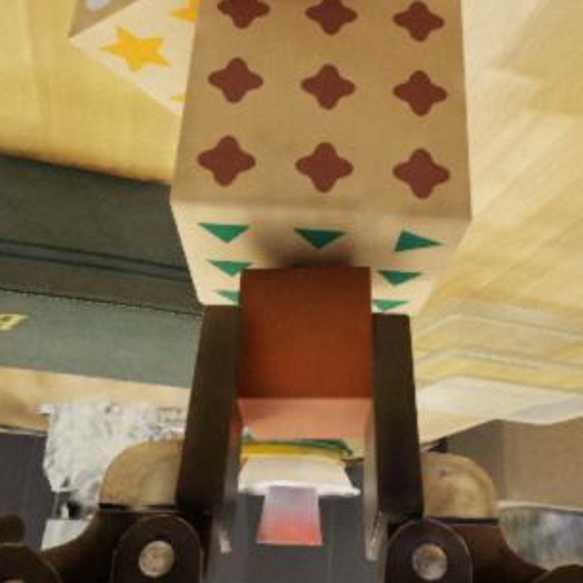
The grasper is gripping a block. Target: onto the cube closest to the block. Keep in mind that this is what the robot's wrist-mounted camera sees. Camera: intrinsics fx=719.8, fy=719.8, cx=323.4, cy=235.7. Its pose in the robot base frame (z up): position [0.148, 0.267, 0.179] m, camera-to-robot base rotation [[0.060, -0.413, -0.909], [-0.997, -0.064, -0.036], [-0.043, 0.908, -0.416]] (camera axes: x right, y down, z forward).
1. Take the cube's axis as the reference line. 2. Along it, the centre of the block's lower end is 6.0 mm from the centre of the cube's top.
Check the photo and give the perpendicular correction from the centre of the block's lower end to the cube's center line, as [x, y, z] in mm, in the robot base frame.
[-1.4, -0.4, 0.0]
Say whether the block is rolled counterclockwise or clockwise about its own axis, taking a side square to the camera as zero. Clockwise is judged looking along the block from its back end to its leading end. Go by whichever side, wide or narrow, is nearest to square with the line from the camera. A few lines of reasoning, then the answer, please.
Across its leading end, its midline runs from (251, 297) to (371, 295)
Square to the camera, that would run from (250, 294) to (371, 298)
So it's rolled about 6° counterclockwise
Answer: Counterclockwise
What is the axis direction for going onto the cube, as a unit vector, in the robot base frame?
[0.00, 0.00, -1.00]
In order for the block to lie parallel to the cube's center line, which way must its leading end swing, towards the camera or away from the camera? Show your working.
If it were straight, the block would be seen about 70° from end-on
It's seen about 64° from end-on
Its back end leans 70 - 64 = 6° towards the camera, so its leading end points away from the camera
Answer: Towards
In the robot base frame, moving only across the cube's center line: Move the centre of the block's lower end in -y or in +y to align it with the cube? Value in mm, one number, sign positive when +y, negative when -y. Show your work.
Move right ≈ 0.4 mm, along [0.03, -1.00, 0.00]
Move away from the camera ≈ 1.4 mm, along [-1.00, -0.03, 0.00]
y: 0.4 × -1.0 + 1.4 × -0.03 = -0.4 mm
Answer: -0.4
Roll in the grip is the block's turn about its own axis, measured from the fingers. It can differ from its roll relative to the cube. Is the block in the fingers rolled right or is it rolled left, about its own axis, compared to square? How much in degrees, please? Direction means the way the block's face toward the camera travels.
6° left
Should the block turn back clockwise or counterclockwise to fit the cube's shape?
clockwise
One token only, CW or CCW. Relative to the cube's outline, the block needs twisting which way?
CW
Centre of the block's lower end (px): (311, 296)
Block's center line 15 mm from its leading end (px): (308, 366)
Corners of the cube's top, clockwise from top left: (167, 205), (473, 225), (418, 319), (198, 305)
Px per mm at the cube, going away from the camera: 1.8
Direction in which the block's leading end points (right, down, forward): [0.02, -0.86, 0.51]
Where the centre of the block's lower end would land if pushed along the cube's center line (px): (312, 269)
